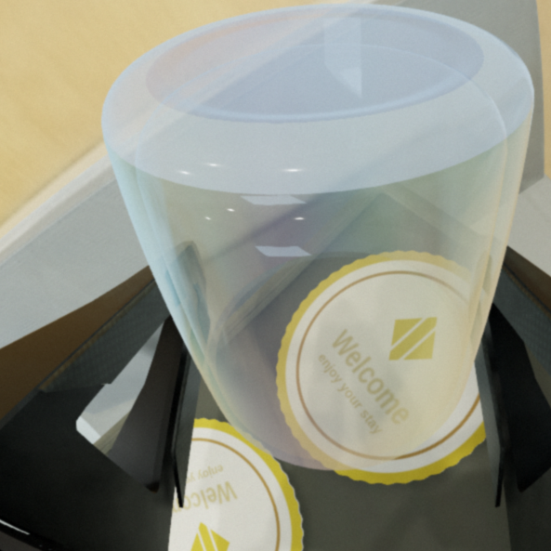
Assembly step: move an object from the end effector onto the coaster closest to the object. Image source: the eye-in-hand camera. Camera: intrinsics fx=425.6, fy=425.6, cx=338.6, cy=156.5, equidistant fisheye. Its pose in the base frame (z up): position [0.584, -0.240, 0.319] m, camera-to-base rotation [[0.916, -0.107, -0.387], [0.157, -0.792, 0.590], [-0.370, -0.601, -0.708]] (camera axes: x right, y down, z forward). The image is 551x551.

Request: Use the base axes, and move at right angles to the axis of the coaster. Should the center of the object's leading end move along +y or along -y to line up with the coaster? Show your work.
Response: Move right ≈ 6.3 mm, along [0.99, 0.17, 0.00]
Move toward the bottom of the picture ≈ 0.0 mm, along [0.17, -0.99, 0.00]
y: 6.3 × 0.17 + 0.0 × -0.99 = 1.1 mm
Answer: +y
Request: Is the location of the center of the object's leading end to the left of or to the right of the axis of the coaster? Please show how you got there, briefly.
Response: Leading end at (337, 344), coaster at (387, 361)
Gap along the axis ≈ 26.1 mm
Pushed straight on, it lands at (368, 363)
Its miss has a component of 19.1 px left
Scale that way ≈ 3.03 px/mm
Offset = 19.1 / 3.03 = 6.3 mm
Answer: Left
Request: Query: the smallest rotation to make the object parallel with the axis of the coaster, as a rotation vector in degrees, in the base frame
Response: [20, -15, 0]
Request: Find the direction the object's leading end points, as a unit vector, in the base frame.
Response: [-0.26, -0.34, -0.90]
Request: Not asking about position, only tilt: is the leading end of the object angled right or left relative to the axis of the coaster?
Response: Left
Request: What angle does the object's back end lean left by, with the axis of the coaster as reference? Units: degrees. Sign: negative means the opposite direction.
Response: -18
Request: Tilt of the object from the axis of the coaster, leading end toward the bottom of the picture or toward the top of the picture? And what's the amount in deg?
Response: Down, 17°
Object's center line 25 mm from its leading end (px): (332, 286)
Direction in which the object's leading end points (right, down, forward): [0.04, 0.84, 0.54]
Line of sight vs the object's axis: 32°
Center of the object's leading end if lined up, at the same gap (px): (359, 342)
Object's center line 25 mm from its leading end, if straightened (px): (295, 316)
